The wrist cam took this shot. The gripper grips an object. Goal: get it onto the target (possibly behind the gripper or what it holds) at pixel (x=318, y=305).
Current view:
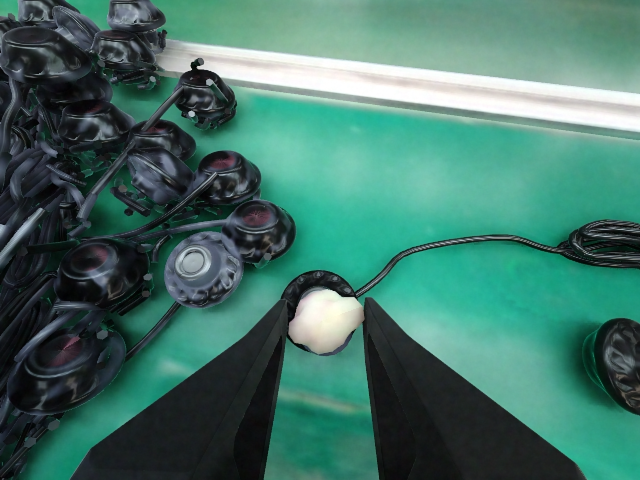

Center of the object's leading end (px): (324,325)
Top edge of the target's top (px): (318,285)
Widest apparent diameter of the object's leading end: 59 px
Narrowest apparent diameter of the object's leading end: 56 px
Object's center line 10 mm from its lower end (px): (324,323)
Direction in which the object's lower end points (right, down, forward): [0.02, 0.38, 0.93]
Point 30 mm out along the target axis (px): (315,294)
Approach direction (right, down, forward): [0.02, 0.37, 0.93]
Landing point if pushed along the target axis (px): (324,325)
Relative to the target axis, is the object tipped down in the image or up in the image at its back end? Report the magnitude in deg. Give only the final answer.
0°
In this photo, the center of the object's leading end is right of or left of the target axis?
Right
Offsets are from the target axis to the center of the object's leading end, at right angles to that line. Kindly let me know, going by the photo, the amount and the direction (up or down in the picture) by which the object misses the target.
Down, 8.8 mm
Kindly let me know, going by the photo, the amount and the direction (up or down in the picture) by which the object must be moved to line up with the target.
Up, 8.8 mm
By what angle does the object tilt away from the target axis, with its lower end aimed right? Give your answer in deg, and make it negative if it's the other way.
0
